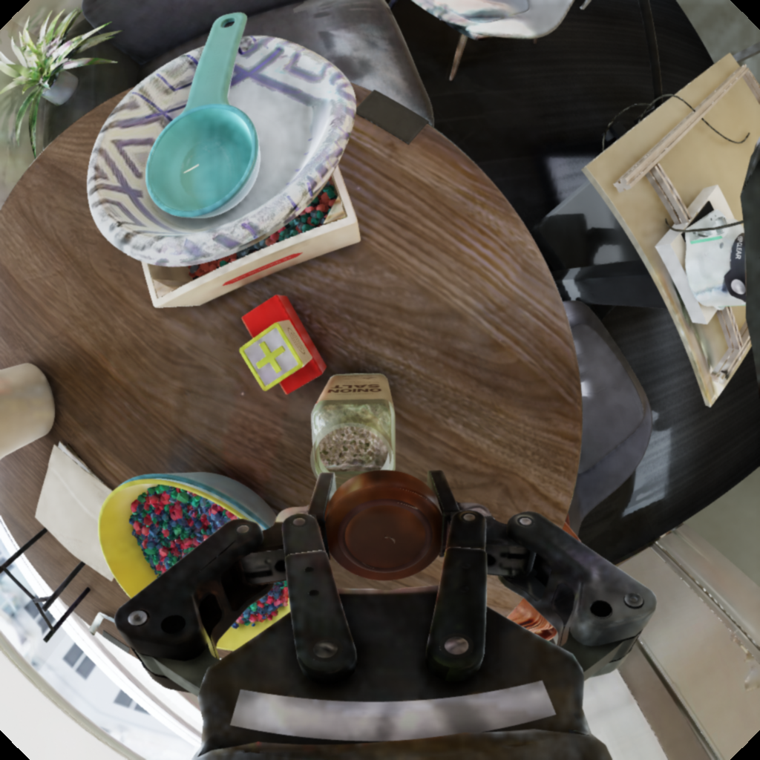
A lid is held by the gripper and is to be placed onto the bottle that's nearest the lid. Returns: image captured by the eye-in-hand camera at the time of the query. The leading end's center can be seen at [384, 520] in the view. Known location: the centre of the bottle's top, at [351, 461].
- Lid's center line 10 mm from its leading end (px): [385, 535]
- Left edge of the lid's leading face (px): [326, 518]
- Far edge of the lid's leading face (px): [382, 563]
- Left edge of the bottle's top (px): [309, 460]
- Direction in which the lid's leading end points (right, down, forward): [-0.02, -0.20, 0.98]
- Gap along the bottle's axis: 32 mm
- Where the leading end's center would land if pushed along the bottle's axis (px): [382, 482]
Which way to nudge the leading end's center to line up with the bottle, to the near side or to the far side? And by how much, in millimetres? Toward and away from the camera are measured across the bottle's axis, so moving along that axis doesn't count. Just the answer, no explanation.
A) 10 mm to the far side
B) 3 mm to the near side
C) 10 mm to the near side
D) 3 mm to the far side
C
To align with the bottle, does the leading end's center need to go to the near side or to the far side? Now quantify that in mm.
Near side, 10 mm
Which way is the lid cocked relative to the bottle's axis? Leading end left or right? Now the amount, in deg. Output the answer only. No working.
Right, 1°
